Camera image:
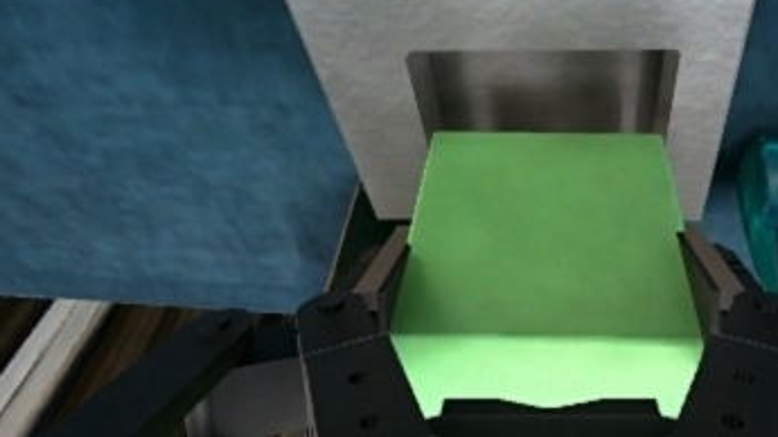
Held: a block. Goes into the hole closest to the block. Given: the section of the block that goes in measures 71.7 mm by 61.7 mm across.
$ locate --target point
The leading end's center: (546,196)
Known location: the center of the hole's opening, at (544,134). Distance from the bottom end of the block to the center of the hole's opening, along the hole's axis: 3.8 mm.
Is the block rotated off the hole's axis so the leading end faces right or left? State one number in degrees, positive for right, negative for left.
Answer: 0.3
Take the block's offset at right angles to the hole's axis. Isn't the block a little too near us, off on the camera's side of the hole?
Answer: No
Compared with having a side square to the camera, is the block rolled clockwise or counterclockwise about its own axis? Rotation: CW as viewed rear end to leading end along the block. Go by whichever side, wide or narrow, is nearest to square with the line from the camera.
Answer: Counterclockwise
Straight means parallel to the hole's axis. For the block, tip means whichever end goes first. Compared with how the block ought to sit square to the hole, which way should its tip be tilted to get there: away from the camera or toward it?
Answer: Toward it
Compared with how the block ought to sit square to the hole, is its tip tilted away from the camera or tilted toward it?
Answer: Away from the camera
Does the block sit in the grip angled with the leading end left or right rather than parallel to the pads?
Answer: Right
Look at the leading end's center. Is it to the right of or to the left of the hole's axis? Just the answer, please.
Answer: Right
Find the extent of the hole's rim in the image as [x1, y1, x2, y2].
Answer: [400, 46, 681, 199]
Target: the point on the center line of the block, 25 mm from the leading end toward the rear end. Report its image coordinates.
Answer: (543,259)
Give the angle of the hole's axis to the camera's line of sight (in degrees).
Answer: 46.5
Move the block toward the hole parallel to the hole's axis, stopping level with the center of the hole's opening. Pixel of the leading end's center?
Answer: (546,187)
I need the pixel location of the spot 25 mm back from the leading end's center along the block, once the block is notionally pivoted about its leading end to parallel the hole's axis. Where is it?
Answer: (543,263)
